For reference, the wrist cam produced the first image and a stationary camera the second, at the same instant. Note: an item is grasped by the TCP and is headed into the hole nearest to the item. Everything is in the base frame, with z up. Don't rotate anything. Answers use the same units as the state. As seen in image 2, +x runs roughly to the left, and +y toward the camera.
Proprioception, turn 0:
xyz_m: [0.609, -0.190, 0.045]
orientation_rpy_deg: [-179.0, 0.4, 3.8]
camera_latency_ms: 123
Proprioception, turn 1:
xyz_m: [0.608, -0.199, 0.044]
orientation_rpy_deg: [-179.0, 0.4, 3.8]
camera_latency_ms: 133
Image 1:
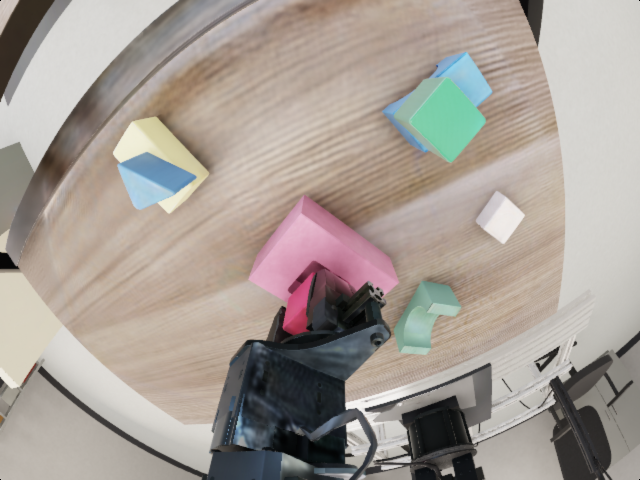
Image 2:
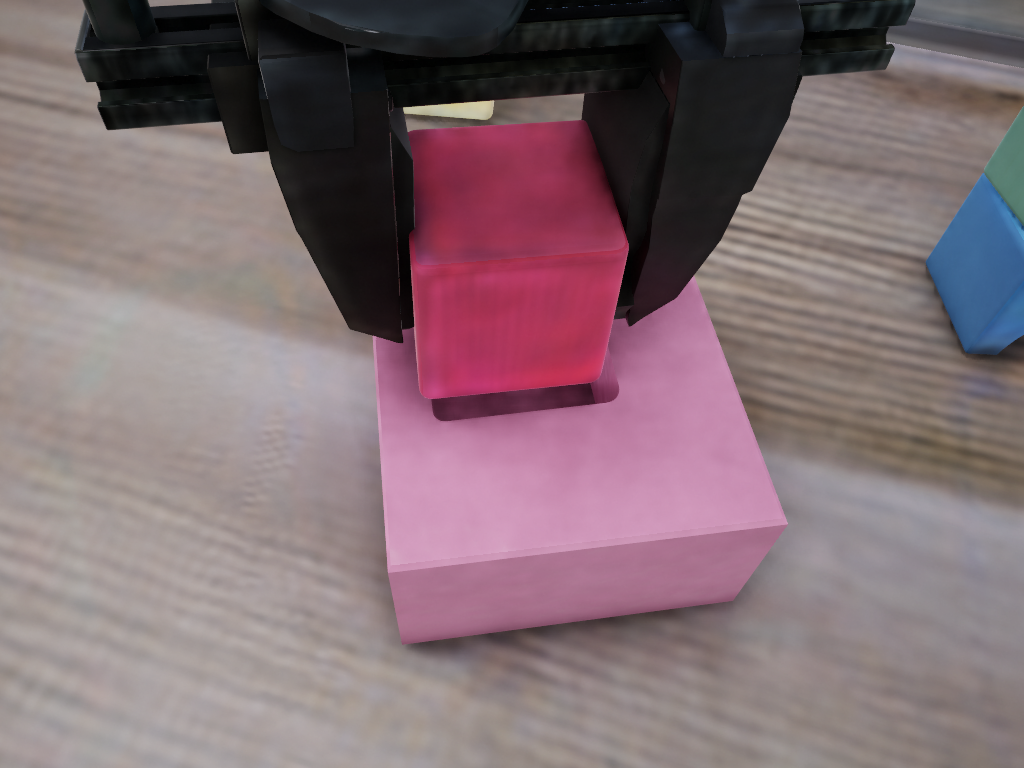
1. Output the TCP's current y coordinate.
-0.199 m
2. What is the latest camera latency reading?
133 ms
